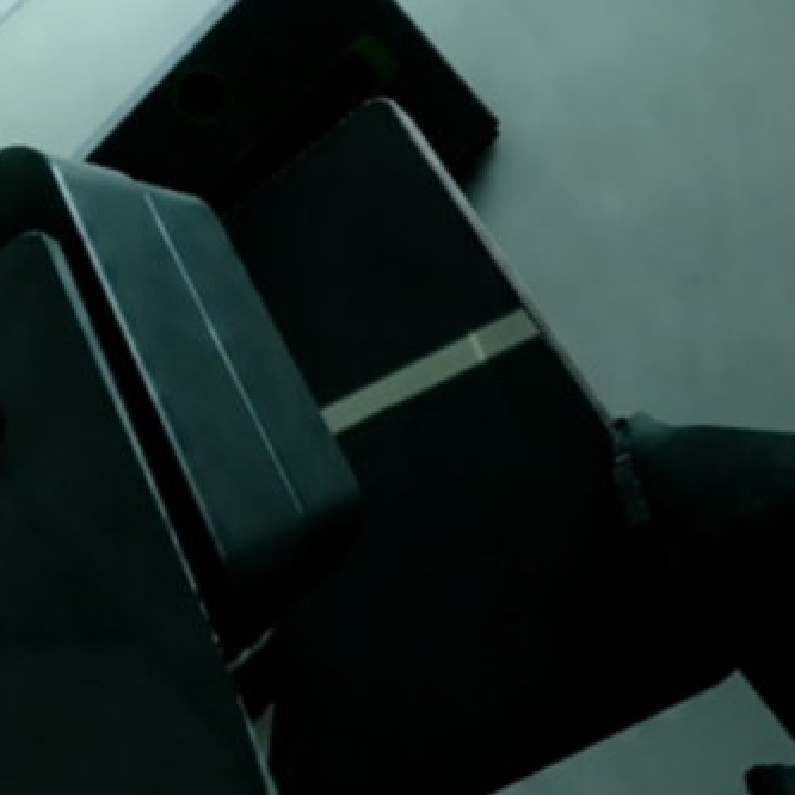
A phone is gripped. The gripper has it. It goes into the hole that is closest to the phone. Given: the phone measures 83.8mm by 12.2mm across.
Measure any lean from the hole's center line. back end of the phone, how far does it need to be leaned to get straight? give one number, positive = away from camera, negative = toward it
-22°
